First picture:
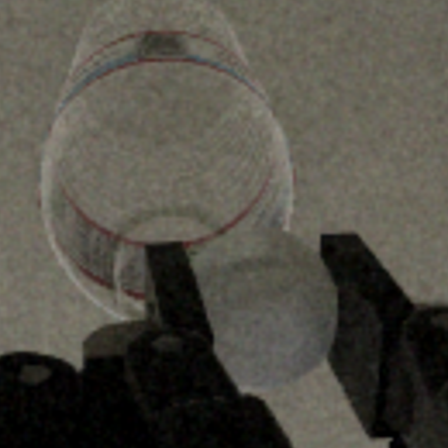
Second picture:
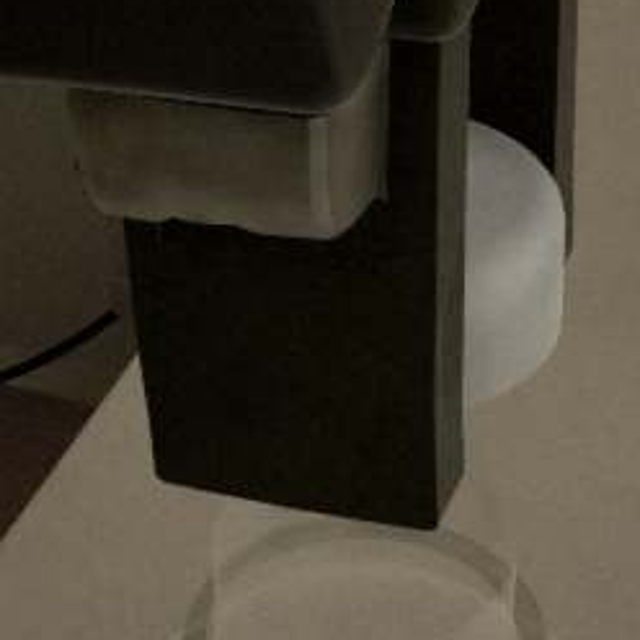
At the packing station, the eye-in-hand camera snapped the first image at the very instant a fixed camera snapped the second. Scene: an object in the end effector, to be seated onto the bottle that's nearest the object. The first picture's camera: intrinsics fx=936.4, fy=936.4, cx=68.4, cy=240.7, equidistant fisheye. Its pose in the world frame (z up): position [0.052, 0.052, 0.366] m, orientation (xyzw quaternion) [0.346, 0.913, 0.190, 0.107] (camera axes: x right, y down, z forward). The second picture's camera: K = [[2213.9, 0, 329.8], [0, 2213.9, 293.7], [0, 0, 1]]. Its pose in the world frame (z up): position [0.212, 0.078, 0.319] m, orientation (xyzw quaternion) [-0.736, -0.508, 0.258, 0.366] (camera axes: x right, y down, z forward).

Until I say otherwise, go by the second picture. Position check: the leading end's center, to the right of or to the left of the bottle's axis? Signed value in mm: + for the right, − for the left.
0.6
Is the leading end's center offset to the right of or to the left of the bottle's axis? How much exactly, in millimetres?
0.6 mm right
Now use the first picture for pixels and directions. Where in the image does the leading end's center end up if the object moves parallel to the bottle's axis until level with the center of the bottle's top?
(248, 273)
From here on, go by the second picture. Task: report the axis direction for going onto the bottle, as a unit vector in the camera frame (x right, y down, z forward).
[0.01, 0.80, 0.60]
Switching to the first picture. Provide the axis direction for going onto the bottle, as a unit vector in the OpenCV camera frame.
[0.06, -0.42, 0.90]
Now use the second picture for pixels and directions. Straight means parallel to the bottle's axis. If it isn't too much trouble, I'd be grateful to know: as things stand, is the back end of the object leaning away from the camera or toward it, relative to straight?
Away
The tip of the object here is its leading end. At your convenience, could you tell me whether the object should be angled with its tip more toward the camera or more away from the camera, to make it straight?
Away
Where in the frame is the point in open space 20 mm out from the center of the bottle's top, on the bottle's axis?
(364, 323)
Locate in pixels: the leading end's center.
(373, 315)
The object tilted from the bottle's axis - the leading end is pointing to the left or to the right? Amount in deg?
1° left
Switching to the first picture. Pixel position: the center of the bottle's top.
(173, 293)
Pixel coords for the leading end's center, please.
(253, 297)
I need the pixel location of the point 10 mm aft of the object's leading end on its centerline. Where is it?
(264, 324)
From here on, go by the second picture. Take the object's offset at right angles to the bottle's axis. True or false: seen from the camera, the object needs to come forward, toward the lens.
True
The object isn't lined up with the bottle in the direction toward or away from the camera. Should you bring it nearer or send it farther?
Nearer
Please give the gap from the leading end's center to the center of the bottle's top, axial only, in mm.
9.4
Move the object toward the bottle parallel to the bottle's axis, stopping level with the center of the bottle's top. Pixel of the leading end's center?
(372, 410)
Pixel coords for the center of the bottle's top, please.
(364, 539)
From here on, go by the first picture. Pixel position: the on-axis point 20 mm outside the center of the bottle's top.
(177, 347)
